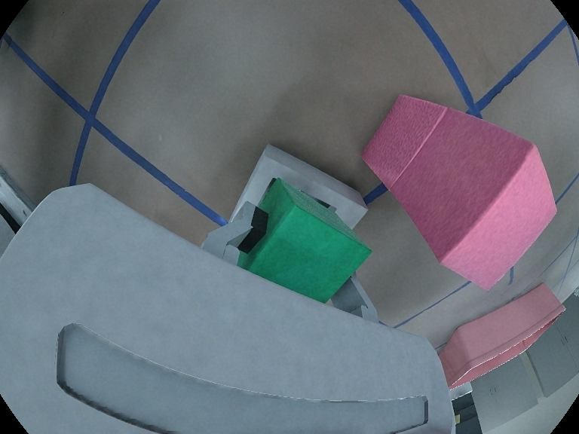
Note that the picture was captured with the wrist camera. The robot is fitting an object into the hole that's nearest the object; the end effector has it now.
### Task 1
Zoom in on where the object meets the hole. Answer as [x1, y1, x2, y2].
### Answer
[170, 110, 440, 380]
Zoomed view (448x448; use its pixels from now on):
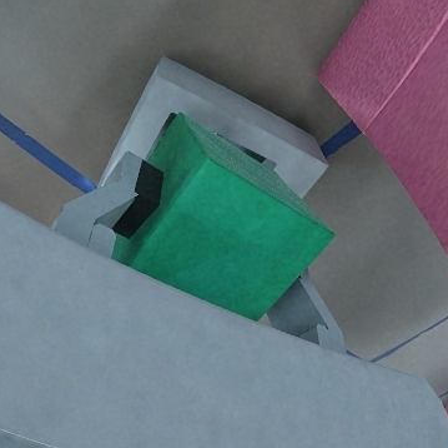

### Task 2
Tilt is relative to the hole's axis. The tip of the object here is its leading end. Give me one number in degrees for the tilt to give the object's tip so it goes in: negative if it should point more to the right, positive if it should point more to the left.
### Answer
-8°

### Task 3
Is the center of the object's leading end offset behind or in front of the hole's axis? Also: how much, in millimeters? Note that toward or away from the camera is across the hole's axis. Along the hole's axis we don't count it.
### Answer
in front, 10 mm

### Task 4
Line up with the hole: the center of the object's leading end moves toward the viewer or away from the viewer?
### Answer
away

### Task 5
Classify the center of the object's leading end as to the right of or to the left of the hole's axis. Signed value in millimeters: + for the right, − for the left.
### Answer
-1

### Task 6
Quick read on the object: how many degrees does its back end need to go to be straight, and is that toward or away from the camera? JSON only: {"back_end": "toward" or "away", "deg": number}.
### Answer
{"back_end": "away", "deg": 12}

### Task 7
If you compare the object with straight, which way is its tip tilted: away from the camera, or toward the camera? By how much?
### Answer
Away from the camera, 12 degrees

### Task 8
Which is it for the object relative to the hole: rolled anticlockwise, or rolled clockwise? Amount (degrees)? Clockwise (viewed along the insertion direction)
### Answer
clockwise, 7°

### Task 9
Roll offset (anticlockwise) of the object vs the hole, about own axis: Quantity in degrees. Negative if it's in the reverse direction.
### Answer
-7
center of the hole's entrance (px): (194, 187)
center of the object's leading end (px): (193, 197)
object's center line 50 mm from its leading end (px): (217, 272)
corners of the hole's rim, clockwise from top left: (171, 111), (277, 163), (213, 246), (118, 207)
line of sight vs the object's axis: 26°
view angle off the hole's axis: 36°
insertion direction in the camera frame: [0.00, -0.56, 0.83]
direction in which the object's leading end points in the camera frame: [-0.15, -0.37, 0.92]
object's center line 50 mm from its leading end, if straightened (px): (192, 300)
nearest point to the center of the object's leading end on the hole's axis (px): (194, 217)
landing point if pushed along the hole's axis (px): (193, 168)
